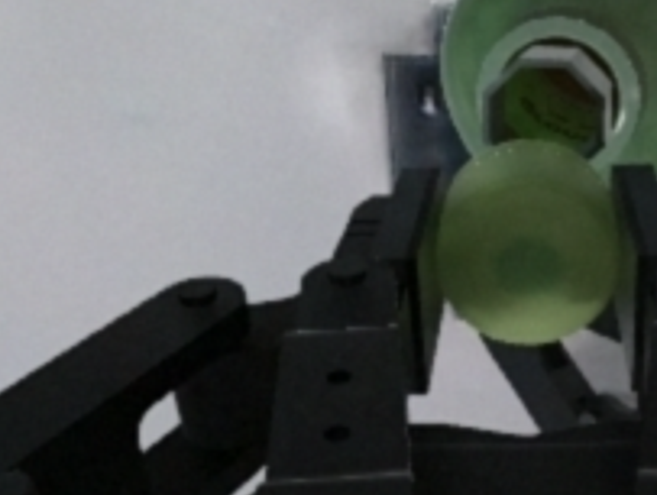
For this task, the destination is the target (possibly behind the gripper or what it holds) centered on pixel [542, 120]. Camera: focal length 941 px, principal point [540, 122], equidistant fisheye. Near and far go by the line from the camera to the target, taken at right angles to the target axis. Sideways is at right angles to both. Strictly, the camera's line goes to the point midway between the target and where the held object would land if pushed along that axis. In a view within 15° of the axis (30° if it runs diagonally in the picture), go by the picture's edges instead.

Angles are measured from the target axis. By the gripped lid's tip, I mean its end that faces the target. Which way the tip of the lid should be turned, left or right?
It should be turned to the right.
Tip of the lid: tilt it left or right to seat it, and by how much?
Right by 10°
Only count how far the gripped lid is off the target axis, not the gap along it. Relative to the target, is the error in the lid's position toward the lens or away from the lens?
Away from the lens
